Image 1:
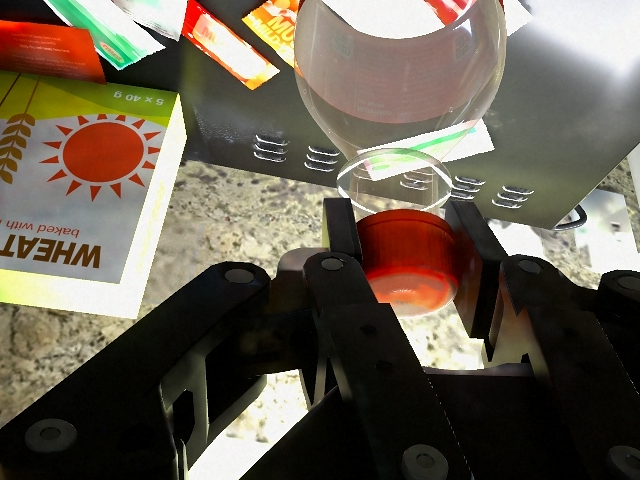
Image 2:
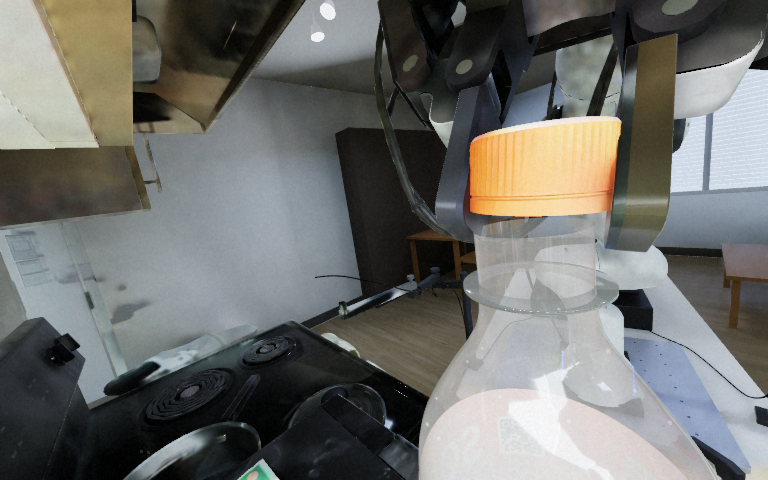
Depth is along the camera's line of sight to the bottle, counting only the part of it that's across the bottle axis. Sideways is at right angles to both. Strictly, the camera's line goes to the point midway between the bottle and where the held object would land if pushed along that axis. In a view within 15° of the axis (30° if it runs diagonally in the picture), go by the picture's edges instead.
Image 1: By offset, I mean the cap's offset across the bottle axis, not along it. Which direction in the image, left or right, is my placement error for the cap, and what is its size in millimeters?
Right, 1.6 mm
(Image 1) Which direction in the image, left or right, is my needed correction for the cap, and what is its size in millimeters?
Left, 1.6 mm
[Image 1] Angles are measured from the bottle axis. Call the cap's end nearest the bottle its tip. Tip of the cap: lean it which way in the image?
Right
